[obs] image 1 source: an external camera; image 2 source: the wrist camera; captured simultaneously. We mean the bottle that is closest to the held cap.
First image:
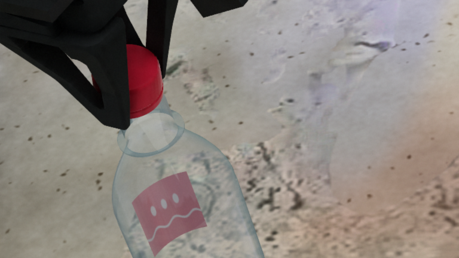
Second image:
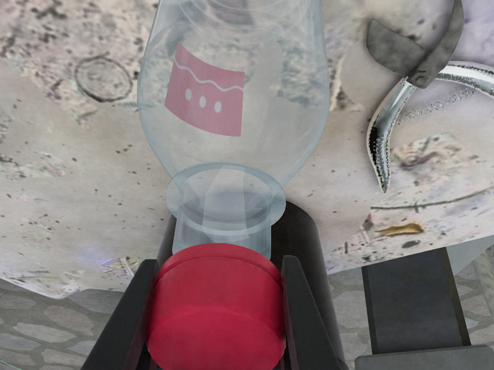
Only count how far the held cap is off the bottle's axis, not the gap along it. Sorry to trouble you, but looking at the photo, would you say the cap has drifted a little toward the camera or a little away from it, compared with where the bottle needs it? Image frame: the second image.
away

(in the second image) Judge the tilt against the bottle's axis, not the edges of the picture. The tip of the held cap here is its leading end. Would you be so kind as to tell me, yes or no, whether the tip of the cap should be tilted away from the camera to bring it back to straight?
No
